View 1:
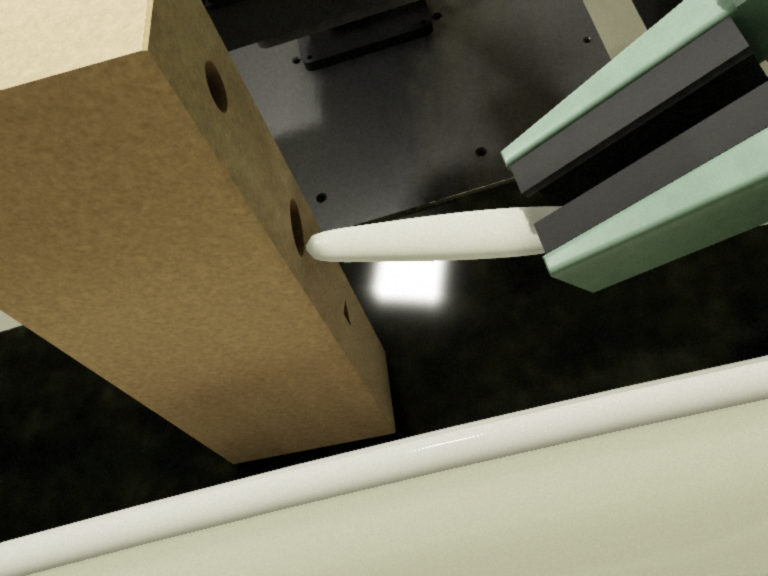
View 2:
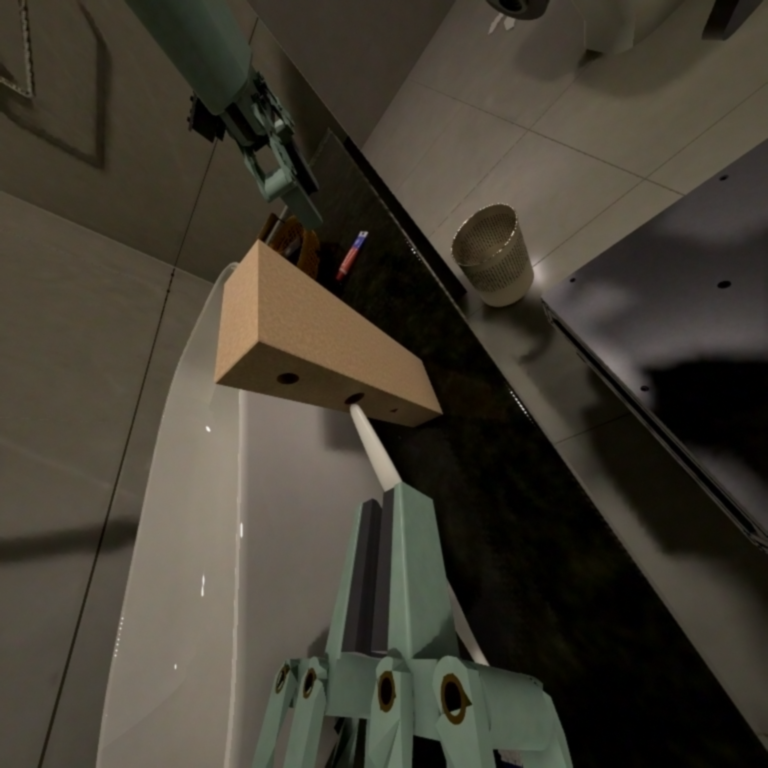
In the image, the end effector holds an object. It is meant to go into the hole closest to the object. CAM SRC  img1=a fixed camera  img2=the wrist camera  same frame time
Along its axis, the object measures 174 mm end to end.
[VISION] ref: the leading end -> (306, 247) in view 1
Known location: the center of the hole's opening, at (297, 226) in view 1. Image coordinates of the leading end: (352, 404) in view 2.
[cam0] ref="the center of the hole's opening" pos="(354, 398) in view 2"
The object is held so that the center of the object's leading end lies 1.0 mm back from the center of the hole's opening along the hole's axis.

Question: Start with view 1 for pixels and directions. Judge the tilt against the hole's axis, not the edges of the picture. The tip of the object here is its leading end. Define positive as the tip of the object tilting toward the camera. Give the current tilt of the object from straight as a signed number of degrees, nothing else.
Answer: 17
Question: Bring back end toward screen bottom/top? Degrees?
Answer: Toward screen top, 9°
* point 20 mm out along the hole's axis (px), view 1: (385, 205)
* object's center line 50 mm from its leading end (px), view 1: (521, 231)
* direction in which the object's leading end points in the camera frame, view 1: [-0.98, 0.09, -0.18]
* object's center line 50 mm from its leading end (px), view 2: (394, 489)
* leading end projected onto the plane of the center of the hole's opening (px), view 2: (352, 402)
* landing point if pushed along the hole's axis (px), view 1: (301, 248)
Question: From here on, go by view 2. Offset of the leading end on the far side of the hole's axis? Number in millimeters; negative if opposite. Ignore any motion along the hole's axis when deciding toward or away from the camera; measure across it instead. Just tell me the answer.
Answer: 4.6
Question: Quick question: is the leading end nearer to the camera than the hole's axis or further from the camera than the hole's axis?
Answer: further
